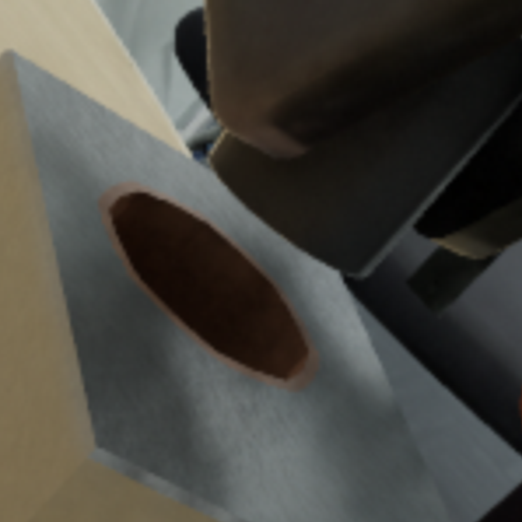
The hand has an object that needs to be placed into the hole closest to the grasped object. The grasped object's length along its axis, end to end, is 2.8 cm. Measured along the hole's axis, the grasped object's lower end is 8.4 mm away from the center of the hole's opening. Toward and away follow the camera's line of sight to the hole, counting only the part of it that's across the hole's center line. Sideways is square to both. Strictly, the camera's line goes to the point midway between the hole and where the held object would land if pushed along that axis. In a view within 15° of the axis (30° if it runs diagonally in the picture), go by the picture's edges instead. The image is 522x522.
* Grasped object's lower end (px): [286, 216]
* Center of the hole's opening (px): [210, 282]
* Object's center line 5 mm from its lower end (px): [324, 166]
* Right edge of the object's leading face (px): [367, 278]
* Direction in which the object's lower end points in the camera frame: [-0.58, 0.80, 0.17]
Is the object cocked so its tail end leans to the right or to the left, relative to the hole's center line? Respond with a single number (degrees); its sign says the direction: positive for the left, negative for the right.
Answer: 5
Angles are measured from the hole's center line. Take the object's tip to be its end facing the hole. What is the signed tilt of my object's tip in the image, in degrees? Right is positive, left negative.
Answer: 5°
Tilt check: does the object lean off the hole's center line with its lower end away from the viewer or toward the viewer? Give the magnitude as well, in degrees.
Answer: 7° toward
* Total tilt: 8°
